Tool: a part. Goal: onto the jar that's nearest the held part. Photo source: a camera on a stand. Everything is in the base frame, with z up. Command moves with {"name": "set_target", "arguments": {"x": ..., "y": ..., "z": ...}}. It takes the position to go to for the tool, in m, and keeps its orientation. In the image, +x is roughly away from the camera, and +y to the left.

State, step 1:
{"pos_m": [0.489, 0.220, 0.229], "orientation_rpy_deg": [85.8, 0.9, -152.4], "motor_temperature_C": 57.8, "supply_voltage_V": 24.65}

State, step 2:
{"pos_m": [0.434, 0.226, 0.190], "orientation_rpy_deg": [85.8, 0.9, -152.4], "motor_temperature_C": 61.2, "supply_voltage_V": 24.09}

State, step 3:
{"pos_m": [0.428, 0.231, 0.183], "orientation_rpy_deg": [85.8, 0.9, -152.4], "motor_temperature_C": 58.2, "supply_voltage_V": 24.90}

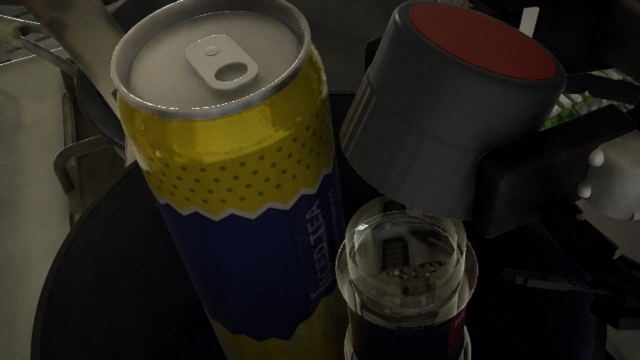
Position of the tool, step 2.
[0.434, 0.226, 0.190]

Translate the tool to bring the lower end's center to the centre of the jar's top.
{"name": "set_target", "arguments": {"x": 0.425, "y": 0.236, "z": 0.157}}
